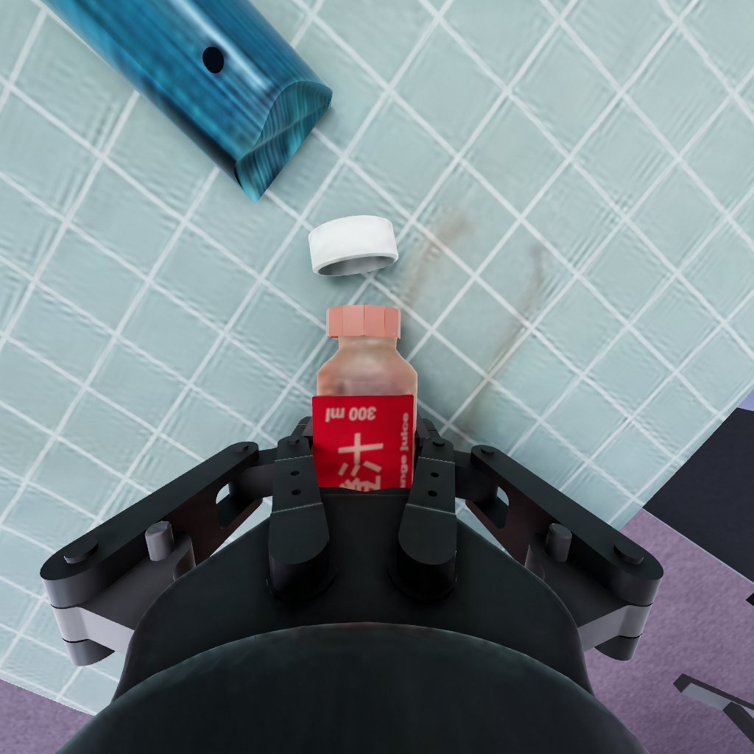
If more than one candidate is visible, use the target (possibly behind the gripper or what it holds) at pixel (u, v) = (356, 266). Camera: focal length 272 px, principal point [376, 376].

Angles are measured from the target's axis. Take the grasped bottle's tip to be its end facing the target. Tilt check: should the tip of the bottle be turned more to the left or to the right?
left
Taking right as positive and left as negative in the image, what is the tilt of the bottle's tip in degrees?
10°
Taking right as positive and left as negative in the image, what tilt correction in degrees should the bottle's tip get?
-10°
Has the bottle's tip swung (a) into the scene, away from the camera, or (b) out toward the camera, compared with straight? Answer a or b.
a
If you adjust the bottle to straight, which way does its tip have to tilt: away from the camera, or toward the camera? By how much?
Toward the camera, 7 degrees
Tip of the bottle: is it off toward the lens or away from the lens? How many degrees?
Away from the lens, 7°
